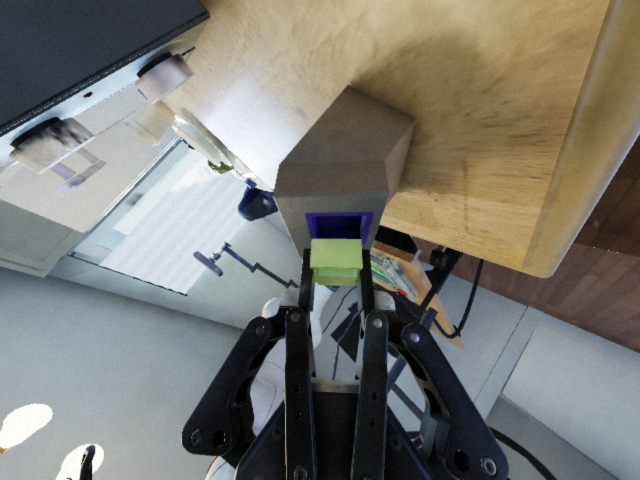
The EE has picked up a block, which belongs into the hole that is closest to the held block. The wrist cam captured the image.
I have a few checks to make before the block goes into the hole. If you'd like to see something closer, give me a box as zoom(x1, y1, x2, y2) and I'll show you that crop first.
zoom(270, 190, 400, 320)
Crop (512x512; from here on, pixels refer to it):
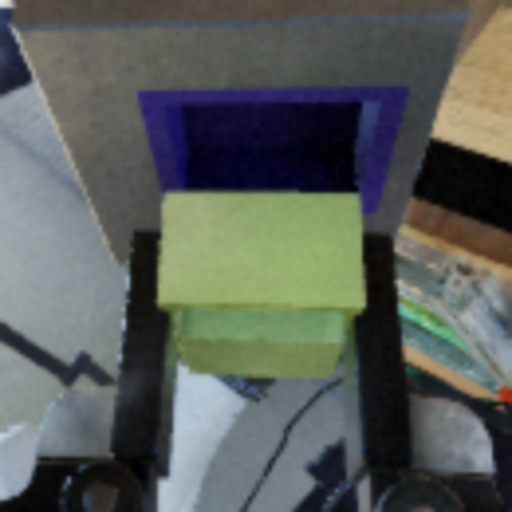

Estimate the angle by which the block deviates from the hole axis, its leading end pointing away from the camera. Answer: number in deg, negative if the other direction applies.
-4

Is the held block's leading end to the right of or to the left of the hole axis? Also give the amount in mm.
1.9 mm left

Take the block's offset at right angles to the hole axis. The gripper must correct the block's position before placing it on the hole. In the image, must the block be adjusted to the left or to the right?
To the right

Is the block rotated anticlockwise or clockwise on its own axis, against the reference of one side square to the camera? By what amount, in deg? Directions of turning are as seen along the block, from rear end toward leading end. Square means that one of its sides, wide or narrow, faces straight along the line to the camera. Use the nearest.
0°

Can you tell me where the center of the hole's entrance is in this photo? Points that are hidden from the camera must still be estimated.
(270, 159)

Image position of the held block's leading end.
(260, 229)

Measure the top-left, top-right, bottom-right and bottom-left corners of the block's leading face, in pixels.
(163, 190), (359, 192), (341, 261), (182, 258)

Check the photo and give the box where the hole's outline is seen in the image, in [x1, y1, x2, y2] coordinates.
[163, 101, 381, 205]

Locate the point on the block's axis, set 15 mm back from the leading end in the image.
(260, 309)

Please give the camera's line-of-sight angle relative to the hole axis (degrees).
59

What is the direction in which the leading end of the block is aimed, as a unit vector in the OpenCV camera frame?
[0.04, -0.91, 0.42]

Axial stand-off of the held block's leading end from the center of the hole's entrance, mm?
13.6 mm

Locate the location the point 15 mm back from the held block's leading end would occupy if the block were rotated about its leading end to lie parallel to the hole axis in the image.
(260, 307)

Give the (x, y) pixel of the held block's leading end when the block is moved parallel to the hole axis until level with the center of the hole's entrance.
(261, 164)
